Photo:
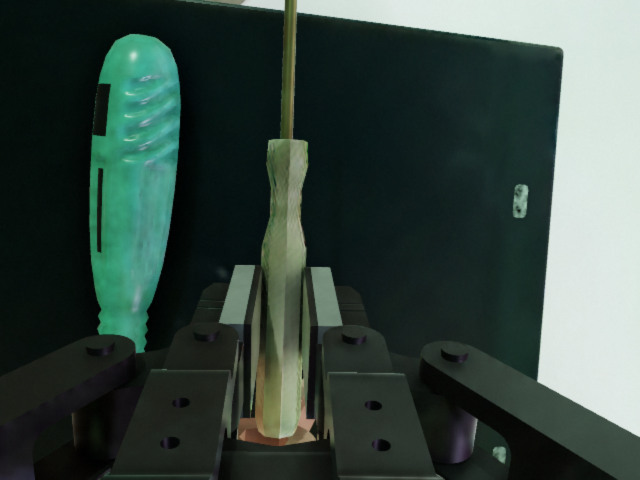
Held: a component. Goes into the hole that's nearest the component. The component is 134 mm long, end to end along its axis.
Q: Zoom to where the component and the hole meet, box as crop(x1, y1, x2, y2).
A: crop(140, 220, 400, 480)
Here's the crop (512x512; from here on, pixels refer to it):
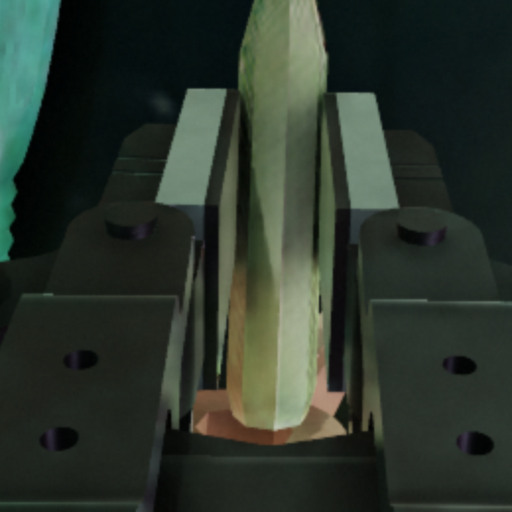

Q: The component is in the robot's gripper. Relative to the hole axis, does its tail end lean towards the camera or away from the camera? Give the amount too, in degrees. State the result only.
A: away, 2°

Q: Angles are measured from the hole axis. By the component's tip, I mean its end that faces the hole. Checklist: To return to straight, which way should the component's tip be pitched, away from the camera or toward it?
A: The tip should be pitched 2° away from the camera.

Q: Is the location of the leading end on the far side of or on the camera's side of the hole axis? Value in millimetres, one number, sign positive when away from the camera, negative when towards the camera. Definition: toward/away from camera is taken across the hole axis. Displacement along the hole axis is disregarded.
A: 0.4

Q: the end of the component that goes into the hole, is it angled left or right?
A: right

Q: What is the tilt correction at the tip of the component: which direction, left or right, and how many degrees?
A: Left, 4°
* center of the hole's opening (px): [244, 429]
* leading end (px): [270, 414]
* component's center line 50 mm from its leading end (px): [281, 41]
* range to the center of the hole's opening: 17.1 cm
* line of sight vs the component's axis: 69°
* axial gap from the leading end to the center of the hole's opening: 2.1 mm
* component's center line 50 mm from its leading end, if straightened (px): [310, 43]
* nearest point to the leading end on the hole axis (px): [246, 413]
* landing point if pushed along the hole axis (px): [268, 430]
